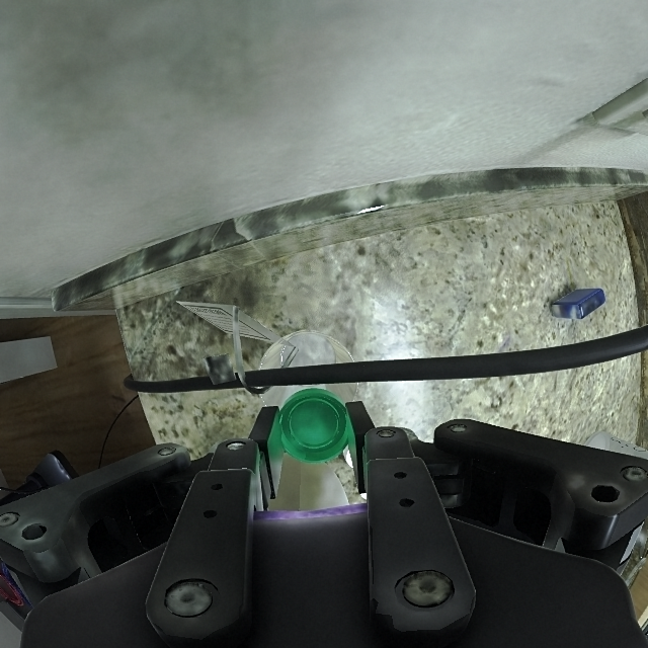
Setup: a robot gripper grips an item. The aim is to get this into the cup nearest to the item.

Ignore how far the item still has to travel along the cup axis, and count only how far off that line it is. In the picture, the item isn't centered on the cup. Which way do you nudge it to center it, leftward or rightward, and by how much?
Leftward, 2.4 mm
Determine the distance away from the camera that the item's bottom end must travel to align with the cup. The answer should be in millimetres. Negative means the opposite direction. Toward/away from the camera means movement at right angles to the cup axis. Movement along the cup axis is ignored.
-9.5
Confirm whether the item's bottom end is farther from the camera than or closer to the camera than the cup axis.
farther
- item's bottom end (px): x=313, y=422
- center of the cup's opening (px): x=307, y=382
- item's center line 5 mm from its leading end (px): x=313, y=425
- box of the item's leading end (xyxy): [278, 387, 349, 454]
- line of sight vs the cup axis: 14 degrees
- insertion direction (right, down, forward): [-0.05, -0.05, 1.00]
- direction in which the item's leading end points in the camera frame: [-0.03, -0.02, 1.00]
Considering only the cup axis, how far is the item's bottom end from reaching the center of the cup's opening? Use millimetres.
Can't tell exactly from nearly end-on: roughly 29 to 46 mm. A side view would help.
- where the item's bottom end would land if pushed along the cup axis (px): x=312, y=400
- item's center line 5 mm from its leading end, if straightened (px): x=314, y=426
